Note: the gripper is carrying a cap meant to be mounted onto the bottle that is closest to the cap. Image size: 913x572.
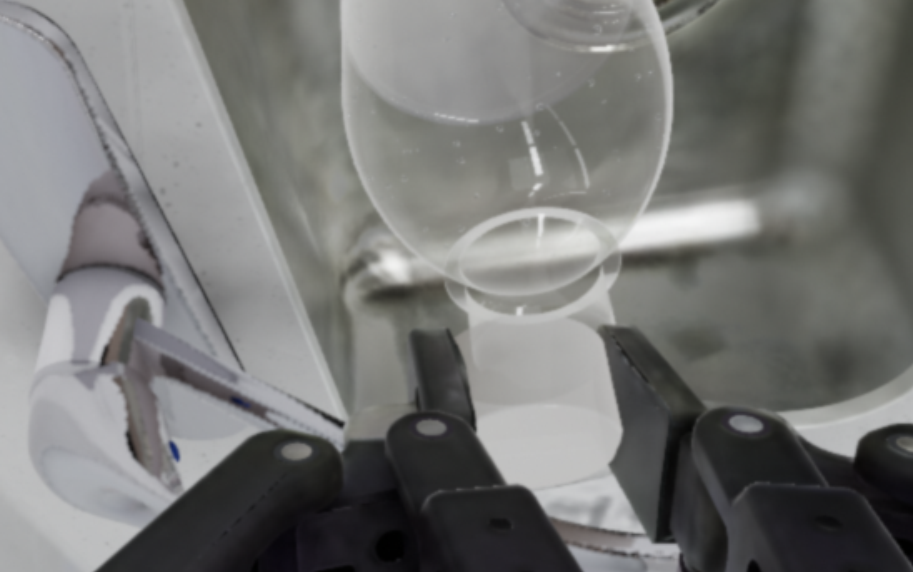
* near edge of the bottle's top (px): [523, 217]
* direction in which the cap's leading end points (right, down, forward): [0.03, -0.79, 0.61]
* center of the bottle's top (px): [531, 274]
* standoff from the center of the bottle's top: 20 mm
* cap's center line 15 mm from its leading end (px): [531, 437]
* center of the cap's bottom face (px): [520, 362]
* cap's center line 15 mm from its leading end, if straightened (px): [531, 436]
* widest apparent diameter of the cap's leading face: 170 px
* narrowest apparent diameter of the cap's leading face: 89 px
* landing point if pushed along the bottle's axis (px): [507, 277]
